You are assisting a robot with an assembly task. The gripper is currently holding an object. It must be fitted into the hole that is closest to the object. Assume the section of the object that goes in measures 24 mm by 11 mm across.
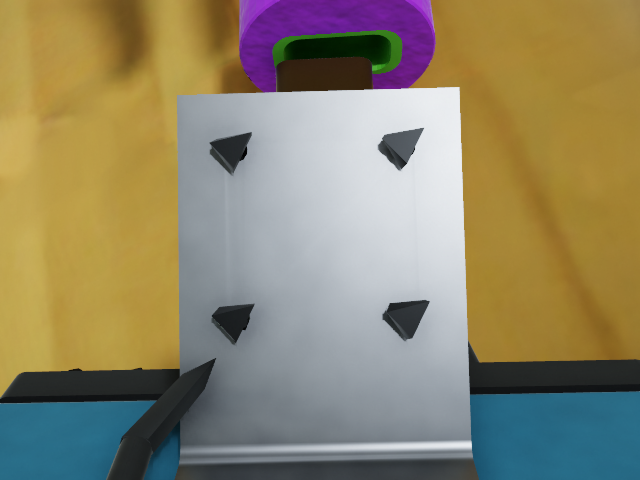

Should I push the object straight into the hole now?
No. Tilt the object's tail end 8° closer to the camera, pivoting on its leading end. Shift the object 4 mm right and 1 mm closer to the camera. Then push it straight in.
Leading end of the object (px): (324, 69)
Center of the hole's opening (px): (337, 55)
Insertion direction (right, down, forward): [-0.04, -0.90, 0.43]
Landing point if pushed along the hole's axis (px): (323, 59)
